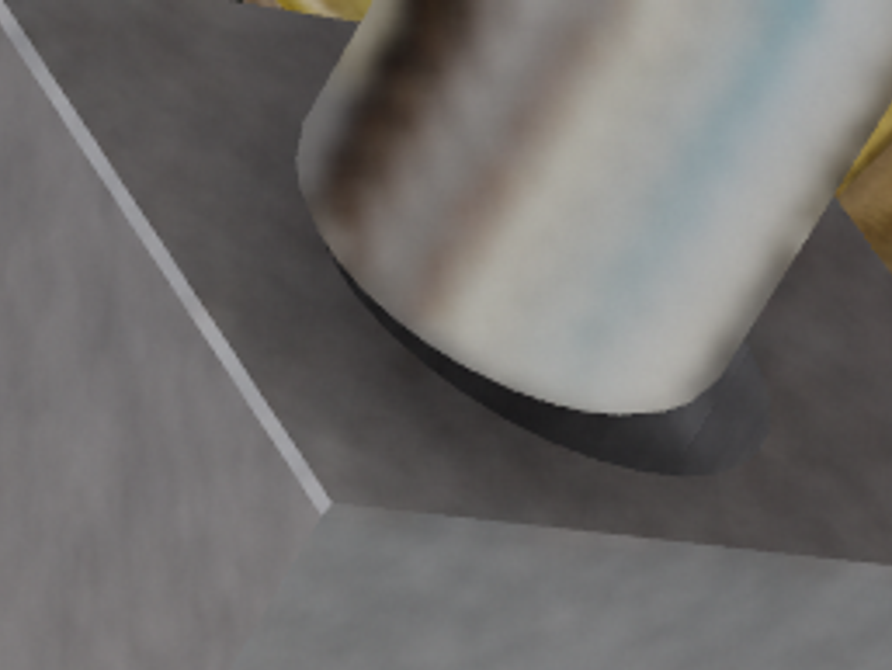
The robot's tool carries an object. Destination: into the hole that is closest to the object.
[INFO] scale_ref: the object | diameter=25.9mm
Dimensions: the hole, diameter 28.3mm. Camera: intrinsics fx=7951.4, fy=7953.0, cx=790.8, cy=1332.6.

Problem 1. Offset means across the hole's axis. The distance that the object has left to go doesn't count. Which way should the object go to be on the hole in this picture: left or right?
right

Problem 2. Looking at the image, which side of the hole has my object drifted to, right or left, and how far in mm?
Left, 3.1 mm

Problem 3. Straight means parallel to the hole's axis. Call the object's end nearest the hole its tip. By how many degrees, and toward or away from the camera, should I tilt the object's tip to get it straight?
2 degrees, toward the camera.

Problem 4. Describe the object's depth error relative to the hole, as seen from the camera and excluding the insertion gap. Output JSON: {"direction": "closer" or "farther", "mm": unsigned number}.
{"direction": "closer", "mm": 10.5}

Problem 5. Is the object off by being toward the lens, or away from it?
Toward the lens, 10.5 mm.

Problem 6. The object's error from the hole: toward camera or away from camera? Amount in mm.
Toward camera, 10.5 mm.
